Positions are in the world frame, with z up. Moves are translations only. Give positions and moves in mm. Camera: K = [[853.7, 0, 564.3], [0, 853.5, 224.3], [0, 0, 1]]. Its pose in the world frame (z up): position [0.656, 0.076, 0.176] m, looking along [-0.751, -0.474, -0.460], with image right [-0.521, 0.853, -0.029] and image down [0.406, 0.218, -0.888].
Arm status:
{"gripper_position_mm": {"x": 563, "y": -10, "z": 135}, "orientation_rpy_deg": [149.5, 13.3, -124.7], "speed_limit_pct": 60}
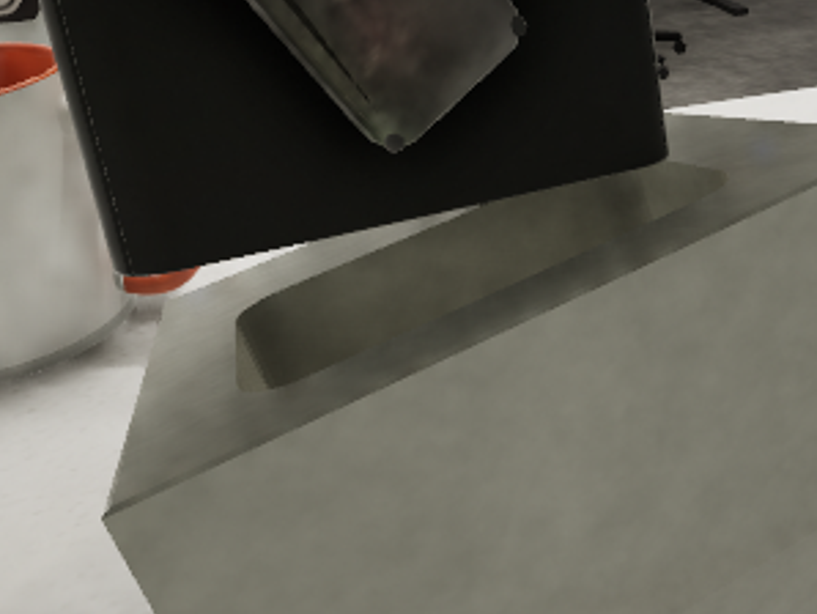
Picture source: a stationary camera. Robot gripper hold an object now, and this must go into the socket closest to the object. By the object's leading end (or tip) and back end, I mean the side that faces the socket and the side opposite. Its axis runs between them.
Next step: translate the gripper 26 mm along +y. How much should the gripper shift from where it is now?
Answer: {"x": 0, "y": 26, "z": 0}
